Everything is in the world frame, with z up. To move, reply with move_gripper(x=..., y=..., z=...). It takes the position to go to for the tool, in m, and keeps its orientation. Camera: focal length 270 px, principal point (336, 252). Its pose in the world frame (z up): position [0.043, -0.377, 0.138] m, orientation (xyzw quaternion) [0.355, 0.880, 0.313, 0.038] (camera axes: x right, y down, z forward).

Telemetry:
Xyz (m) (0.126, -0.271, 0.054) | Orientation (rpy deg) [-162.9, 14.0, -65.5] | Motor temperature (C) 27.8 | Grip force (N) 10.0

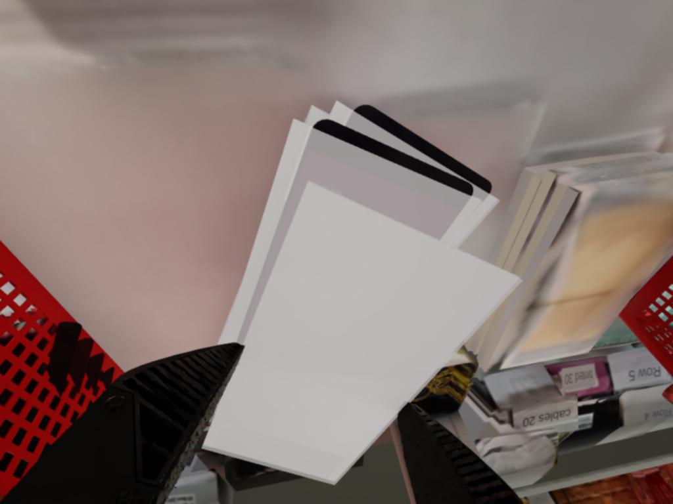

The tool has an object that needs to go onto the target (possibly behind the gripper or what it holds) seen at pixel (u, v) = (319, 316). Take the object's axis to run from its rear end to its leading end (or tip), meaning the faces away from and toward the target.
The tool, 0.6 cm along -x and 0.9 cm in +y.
move_gripper(x=0.120, y=-0.262, z=0.054)
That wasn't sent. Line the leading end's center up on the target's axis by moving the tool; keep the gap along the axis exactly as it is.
move_gripper(x=0.115, y=-0.283, z=0.054)
